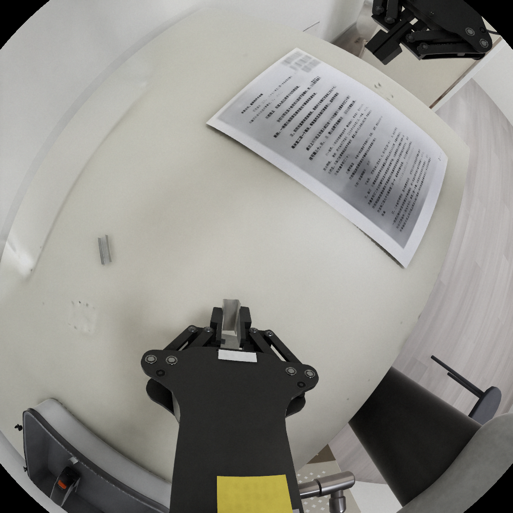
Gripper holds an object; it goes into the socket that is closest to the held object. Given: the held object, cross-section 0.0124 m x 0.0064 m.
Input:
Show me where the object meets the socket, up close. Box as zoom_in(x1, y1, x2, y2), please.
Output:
zoom_in(180, 280, 280, 380)
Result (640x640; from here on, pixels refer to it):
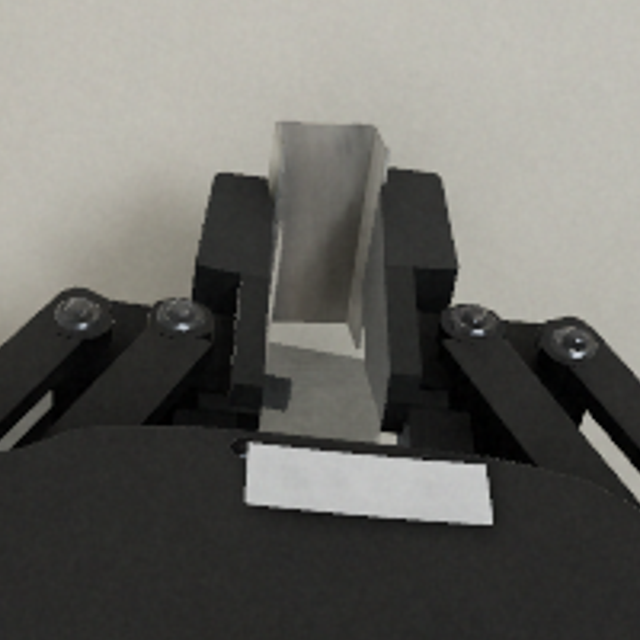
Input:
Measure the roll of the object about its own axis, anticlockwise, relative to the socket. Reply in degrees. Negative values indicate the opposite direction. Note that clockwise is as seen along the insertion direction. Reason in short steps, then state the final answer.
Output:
Across its leading end, its midline runs from (254, 335) to (354, 335)
Matched to the socket, that would run from (254, 325) to (355, 344)
So it's rolled about 19° anticlockwise
Answer: 19
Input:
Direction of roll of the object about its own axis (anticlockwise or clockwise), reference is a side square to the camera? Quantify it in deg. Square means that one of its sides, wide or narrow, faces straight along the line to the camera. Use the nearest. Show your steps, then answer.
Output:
Across its leading end, its midline runs from (254, 335) to (354, 335)
Square to the camera, that would run from (254, 327) to (355, 342)
So it's rolled about 14° anticlockwise
Answer: Anticlockwise, 14°
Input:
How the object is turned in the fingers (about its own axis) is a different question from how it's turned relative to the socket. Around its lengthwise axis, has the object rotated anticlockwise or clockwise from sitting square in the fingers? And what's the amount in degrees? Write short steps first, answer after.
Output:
Across its leading end, its midline runs from (254, 335) to (354, 335)
Square in the fingers, that would run from (253, 329) to (355, 340)
So it's rolled about 11° anticlockwise
Answer: Anticlockwise, 11°
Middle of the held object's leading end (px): (304, 335)
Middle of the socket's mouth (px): (238, 385)
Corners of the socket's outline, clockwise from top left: (192, 359), (294, 379), (285, 412), (179, 391)
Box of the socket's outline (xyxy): [179, 359, 294, 412]
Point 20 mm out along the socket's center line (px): (252, 250)
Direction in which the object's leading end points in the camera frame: [-0.16, 0.96, 0.23]
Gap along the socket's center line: 9.7 mm
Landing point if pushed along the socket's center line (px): (296, 398)
